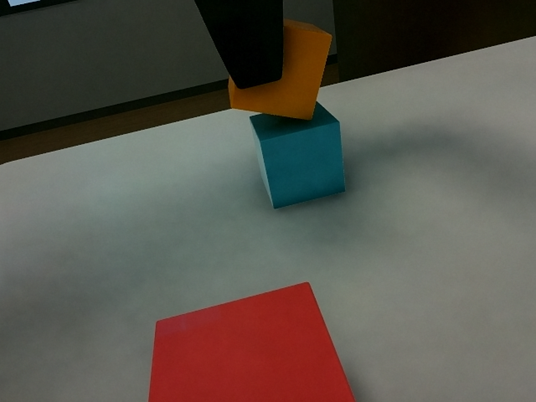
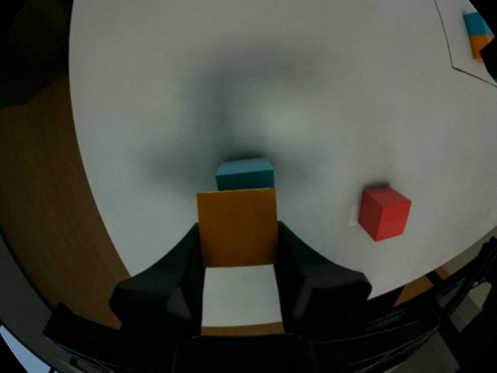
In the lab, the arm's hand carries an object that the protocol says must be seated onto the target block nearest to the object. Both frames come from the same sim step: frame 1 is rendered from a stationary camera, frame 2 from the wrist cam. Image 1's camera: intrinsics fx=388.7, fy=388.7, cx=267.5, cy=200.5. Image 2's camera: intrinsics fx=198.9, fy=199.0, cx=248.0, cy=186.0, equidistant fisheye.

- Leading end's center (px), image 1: x=267, y=102
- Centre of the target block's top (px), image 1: x=290, y=118
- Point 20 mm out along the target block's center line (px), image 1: x=284, y=80
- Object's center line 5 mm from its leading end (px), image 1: x=268, y=93
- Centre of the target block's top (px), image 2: x=247, y=199
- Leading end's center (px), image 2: x=239, y=218
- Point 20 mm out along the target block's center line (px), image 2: x=248, y=212
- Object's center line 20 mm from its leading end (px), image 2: x=238, y=223
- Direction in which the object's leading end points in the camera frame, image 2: [-0.03, 0.01, 1.00]
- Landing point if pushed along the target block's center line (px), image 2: x=239, y=212
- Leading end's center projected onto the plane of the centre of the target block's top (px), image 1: x=269, y=118

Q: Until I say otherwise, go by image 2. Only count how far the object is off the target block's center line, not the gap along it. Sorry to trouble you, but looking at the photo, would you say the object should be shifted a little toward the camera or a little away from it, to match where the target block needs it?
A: toward

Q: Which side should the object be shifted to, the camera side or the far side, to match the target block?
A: The camera side, 10.6 mm.

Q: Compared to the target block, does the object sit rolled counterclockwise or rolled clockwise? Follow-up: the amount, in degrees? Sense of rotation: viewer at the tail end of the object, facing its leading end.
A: 3° clockwise

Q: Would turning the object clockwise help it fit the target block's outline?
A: No.

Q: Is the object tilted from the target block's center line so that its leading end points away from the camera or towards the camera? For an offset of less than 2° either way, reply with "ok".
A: Away

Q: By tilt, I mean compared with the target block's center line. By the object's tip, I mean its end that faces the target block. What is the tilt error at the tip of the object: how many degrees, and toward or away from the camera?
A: 21° away from the camera

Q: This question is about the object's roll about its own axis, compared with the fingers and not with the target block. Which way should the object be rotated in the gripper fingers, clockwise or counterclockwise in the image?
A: Clockwise

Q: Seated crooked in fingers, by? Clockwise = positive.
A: -3°

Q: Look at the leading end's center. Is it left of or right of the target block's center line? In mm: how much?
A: 5.8 mm left

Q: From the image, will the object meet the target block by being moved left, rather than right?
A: No

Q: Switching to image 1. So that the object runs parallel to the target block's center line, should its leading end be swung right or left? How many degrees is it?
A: 21° right

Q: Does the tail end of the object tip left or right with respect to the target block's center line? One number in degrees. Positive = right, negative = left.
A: 21

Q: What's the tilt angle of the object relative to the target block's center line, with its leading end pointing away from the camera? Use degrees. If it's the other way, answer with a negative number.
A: -1

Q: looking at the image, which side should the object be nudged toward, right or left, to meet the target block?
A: right

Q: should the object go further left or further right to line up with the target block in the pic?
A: further right
